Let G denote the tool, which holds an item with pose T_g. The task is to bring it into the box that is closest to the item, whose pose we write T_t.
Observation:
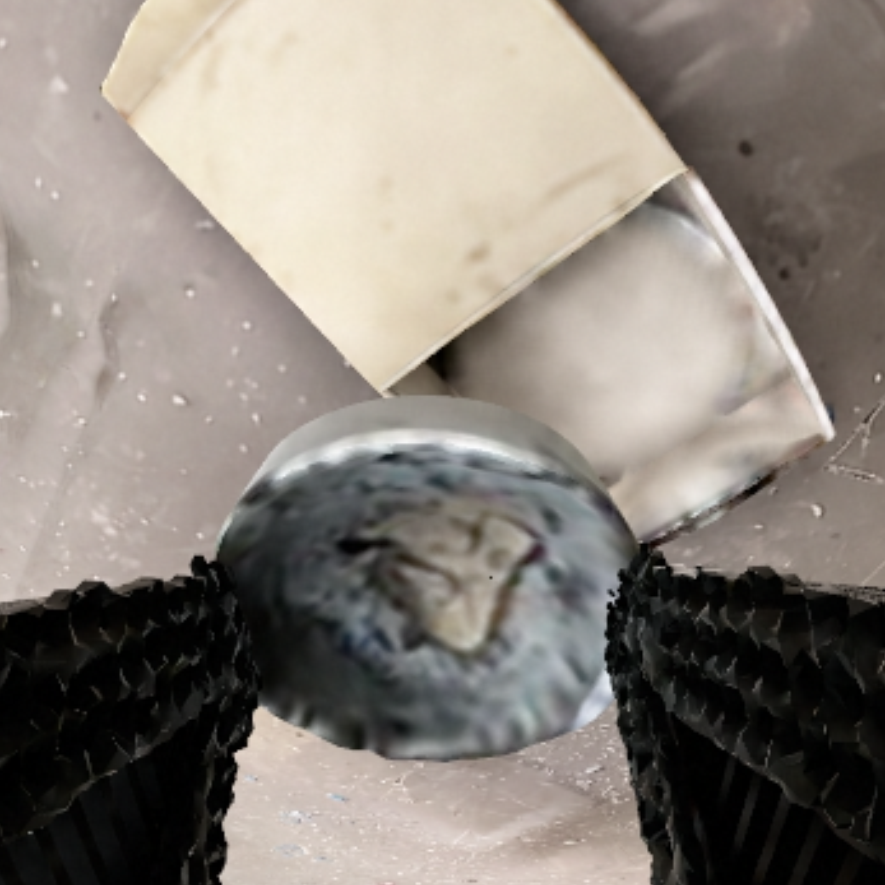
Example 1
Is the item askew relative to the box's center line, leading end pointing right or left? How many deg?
Left, 1 degree

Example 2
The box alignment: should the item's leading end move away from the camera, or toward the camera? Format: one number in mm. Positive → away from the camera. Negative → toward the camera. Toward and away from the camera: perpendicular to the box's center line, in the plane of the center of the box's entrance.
-0.1

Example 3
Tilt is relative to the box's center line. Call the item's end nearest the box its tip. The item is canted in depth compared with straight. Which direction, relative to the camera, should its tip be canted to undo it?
Toward the camera

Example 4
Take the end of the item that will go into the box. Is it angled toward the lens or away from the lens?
Away from the lens

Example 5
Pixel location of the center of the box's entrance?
(629, 406)

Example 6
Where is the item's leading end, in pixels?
(435, 557)

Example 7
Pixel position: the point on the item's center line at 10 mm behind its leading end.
(435, 611)

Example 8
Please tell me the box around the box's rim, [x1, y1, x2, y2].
[384, 174, 831, 575]

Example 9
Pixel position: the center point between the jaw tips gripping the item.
(431, 623)

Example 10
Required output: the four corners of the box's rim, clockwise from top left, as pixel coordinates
(384, 387), (681, 174), (831, 434), (584, 575)

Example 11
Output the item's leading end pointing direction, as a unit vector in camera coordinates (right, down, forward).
[0.02, -0.65, 0.76]

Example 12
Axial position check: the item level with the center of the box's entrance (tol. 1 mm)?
No

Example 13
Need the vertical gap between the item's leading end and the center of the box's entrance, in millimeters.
24.3 mm

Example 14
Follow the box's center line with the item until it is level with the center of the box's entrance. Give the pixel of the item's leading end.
(434, 442)
